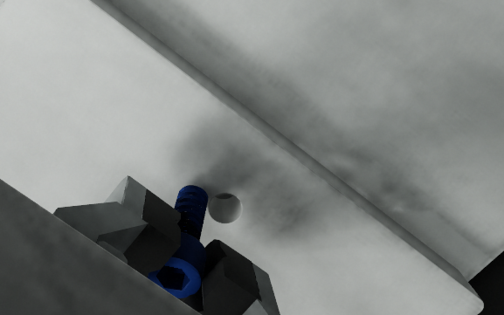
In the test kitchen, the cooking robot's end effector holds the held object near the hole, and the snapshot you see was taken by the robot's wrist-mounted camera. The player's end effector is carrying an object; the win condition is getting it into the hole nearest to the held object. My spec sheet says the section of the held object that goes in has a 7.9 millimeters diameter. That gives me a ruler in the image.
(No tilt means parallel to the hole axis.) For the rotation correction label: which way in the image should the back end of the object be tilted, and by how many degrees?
Right, 8°
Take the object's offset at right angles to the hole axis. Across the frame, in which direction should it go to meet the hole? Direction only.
right
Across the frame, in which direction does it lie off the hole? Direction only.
left
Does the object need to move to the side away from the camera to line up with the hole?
Yes
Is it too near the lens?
Yes
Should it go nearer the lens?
No
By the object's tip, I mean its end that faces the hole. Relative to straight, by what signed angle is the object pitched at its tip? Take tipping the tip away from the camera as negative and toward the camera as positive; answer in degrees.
+11°
